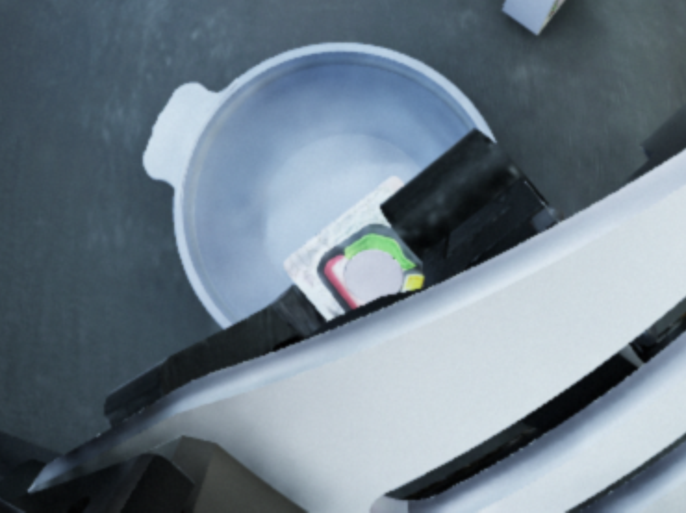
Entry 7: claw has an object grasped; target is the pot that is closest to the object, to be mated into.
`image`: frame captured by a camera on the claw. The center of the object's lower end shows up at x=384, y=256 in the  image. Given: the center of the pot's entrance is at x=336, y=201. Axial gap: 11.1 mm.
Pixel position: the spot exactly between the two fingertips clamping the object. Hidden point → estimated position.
x=371, y=245
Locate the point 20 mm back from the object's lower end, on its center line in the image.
x=375, y=274
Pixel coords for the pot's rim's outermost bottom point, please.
x=332, y=367
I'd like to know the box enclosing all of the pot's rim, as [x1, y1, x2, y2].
[183, 50, 499, 366]
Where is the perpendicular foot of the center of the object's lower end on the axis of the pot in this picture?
x=332, y=195
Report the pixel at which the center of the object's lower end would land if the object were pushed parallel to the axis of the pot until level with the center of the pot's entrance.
x=385, y=258
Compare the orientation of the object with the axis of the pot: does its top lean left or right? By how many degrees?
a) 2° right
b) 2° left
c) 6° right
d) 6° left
d
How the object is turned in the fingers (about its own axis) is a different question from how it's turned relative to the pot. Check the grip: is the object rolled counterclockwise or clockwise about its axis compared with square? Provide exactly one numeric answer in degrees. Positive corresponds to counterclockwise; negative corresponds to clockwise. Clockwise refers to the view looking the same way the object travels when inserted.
1
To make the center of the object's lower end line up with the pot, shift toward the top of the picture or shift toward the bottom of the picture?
Up
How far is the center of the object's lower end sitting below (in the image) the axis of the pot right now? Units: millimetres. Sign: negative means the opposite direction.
19.2
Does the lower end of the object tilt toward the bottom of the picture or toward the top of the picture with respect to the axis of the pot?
Up
